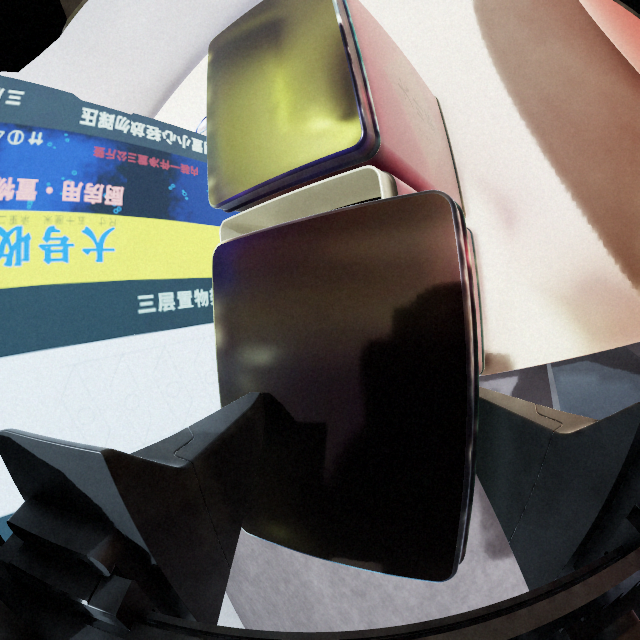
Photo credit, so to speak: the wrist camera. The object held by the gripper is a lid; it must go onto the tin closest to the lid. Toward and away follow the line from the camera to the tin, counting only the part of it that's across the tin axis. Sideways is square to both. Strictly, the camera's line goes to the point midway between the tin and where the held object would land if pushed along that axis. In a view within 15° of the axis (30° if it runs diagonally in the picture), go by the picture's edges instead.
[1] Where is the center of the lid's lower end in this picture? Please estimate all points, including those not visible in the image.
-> (335, 402)
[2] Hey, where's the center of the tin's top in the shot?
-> (298, 340)
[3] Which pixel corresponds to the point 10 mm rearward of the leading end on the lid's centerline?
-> (321, 410)
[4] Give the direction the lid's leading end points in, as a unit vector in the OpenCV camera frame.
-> [0.49, -0.01, 0.87]
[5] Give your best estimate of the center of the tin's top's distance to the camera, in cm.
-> 13.2 cm
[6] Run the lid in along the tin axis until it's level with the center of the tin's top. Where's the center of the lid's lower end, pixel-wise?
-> (355, 391)
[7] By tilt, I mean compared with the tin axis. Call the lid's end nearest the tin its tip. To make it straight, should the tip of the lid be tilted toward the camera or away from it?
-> The tip should be tilted 9° toward the camera.
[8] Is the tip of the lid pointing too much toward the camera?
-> No
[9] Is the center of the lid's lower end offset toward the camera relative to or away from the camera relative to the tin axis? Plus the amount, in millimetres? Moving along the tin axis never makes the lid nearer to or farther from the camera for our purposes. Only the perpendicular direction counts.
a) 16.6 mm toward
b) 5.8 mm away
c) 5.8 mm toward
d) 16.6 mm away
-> a
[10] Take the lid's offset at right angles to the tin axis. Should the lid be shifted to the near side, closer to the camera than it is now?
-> No
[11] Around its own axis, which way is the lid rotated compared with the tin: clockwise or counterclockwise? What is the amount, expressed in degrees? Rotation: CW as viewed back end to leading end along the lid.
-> 0 deg
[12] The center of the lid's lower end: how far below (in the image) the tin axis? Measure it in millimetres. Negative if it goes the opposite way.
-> 26.6
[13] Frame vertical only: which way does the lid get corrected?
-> Toward the top
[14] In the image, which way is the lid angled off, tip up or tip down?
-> Tip down
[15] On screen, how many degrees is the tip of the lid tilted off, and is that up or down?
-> 3°, down
